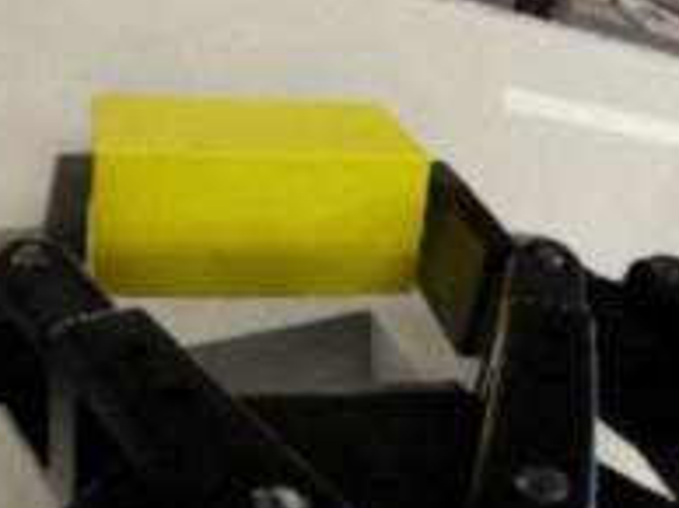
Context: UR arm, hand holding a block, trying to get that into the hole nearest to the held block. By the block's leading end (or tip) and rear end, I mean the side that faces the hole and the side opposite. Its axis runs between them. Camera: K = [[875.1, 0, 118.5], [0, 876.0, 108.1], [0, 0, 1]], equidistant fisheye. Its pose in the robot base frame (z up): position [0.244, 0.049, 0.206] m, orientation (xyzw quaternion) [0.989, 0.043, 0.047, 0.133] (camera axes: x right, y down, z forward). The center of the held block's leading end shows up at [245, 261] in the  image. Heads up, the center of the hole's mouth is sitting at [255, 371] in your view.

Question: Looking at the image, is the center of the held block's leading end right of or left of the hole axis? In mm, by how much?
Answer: Right, 0.1 mm

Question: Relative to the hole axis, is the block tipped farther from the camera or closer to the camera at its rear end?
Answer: Closer

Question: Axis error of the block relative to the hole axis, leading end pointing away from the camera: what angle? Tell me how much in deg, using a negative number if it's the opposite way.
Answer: +2

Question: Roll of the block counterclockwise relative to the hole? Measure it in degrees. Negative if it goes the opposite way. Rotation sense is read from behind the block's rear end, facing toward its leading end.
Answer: -4

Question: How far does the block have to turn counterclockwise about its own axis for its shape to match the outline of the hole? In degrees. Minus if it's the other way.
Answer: +4

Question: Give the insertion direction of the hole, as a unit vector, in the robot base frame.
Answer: [0.24, -0.97, 0.00]

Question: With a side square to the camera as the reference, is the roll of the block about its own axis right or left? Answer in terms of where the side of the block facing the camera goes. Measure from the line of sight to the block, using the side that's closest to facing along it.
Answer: Right

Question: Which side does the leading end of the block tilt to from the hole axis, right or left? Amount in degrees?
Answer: Left, 11 degrees

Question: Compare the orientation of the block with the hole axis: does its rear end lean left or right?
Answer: Right

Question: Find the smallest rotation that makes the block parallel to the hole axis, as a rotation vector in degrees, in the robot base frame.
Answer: [-4, -1, 10]

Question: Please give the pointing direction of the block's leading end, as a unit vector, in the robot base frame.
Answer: [0.07, -1.00, -0.07]

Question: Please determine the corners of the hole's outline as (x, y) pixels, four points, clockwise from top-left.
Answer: [103, 360], [371, 307], [421, 377], [114, 442]

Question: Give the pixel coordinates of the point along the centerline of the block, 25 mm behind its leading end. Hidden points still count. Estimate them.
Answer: [258, 144]

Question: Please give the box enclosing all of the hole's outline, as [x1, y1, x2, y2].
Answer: [103, 307, 421, 442]

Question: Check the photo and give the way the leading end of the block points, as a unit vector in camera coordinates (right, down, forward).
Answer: [-0.04, 0.94, 0.33]

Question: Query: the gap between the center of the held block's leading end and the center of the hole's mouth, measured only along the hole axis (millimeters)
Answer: 26.2 mm

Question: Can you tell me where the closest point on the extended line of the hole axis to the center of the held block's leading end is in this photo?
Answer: [245, 262]

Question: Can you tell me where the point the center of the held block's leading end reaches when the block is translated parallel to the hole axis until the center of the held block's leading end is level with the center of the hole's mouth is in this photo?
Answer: [256, 371]
